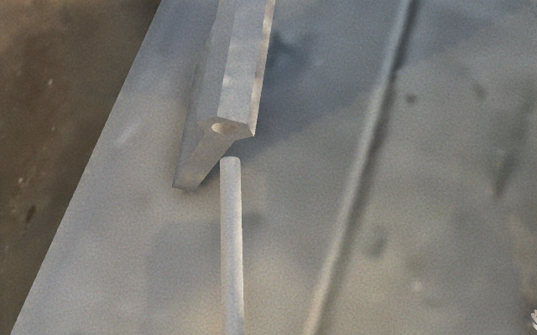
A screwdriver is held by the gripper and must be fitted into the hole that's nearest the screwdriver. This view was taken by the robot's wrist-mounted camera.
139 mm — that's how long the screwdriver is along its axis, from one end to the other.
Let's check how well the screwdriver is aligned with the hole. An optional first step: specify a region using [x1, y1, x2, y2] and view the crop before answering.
[110, 100, 330, 320]
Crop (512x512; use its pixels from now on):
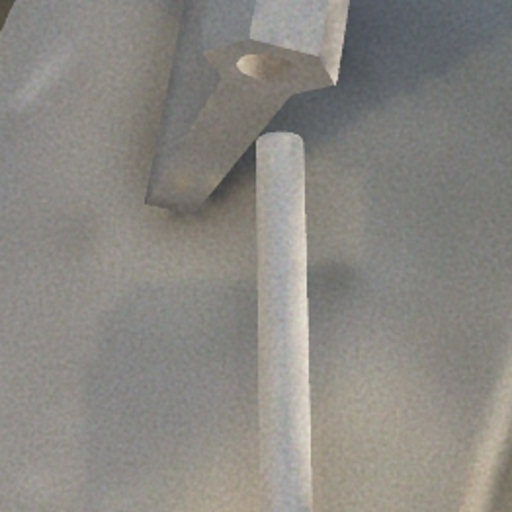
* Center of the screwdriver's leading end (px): (279, 138)
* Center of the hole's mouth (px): (269, 68)
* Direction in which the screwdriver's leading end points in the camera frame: [-0.04, -0.94, 0.34]
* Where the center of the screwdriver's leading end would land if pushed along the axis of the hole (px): (292, 62)
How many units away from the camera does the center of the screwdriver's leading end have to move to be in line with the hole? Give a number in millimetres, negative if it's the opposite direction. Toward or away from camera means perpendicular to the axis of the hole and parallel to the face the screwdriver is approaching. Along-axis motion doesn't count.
+2.5
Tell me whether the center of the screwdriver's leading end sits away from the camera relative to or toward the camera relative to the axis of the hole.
Toward
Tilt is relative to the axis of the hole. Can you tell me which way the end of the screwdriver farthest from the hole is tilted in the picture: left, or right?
Right
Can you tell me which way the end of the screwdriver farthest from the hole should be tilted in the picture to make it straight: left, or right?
Left
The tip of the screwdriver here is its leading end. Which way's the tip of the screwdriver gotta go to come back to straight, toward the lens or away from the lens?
Toward
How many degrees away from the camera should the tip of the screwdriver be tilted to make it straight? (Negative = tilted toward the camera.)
-2°
